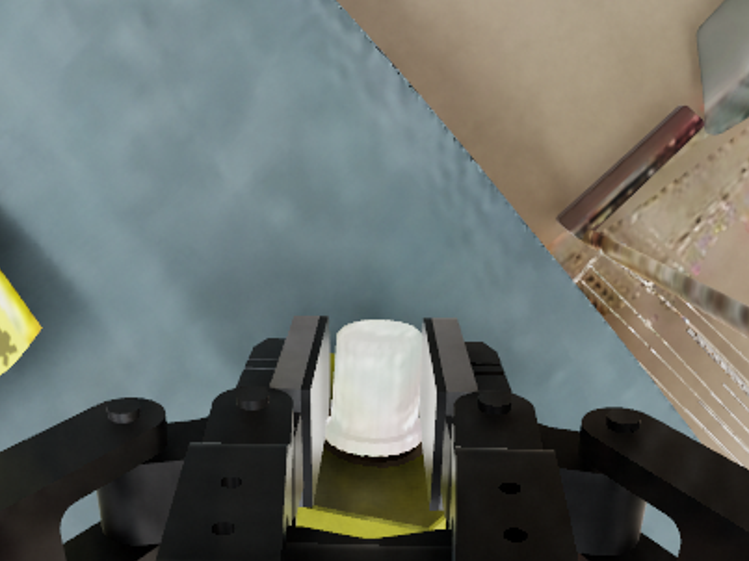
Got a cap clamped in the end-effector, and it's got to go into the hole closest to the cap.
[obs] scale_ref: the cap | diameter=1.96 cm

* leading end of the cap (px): (373, 437)
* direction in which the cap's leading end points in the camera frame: [-0.02, 0.98, 0.19]
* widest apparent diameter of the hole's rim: 102 px
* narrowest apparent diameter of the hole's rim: 61 px
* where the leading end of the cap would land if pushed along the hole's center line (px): (371, 452)
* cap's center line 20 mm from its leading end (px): (376, 342)
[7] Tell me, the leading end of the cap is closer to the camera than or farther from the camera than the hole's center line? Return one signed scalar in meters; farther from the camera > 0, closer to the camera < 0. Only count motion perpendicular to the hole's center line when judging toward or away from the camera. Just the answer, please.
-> -0.008
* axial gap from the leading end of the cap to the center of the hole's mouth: 0.004 m
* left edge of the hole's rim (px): (321, 421)
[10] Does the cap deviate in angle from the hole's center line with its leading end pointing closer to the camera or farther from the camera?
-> closer
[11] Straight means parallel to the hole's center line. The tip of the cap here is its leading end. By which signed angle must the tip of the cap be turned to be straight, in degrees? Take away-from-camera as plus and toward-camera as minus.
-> +14°
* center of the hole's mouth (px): (371, 429)
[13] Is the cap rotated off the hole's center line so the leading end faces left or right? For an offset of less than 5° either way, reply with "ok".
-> right
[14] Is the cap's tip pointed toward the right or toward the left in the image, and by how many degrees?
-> Toward the right, 6°
